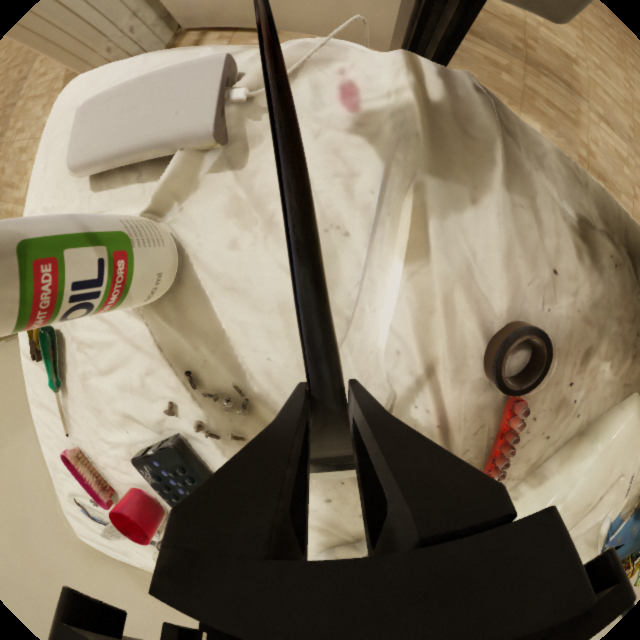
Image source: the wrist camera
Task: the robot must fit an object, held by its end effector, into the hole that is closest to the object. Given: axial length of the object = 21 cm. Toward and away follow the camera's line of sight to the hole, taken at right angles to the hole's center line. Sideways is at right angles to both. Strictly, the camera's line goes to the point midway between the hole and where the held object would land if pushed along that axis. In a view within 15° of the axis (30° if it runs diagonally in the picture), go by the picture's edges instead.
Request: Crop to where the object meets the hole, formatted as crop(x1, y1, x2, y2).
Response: crop(210, 320, 400, 510)
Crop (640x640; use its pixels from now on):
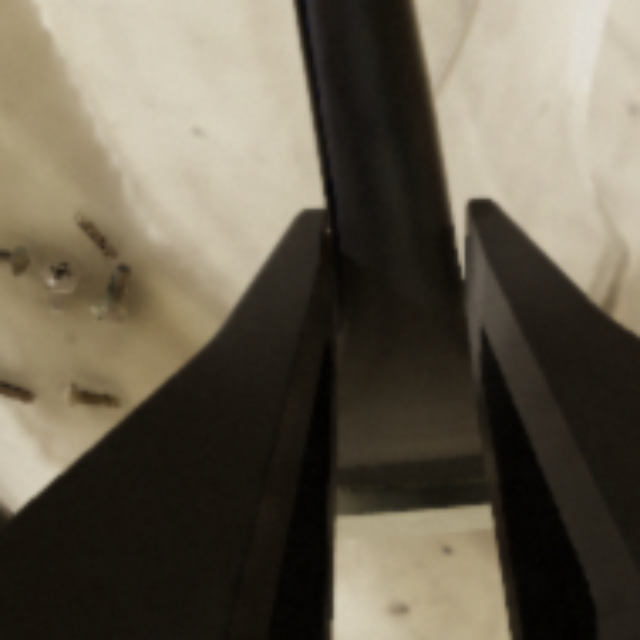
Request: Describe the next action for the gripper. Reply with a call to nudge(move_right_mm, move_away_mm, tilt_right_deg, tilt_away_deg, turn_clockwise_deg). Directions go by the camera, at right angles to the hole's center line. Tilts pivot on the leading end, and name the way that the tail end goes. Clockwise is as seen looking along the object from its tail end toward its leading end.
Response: nudge(3.1, -0.3, -4, 1, 0)
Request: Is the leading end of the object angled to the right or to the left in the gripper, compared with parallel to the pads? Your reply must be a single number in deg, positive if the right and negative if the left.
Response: 4
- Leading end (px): [437, 478]
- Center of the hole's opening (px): [454, 474]
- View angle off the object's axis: 16 degrees
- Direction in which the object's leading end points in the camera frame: [0.11, 0.68, 0.72]
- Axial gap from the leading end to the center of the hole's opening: 1.5 mm
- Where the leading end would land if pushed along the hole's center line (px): [438, 479]
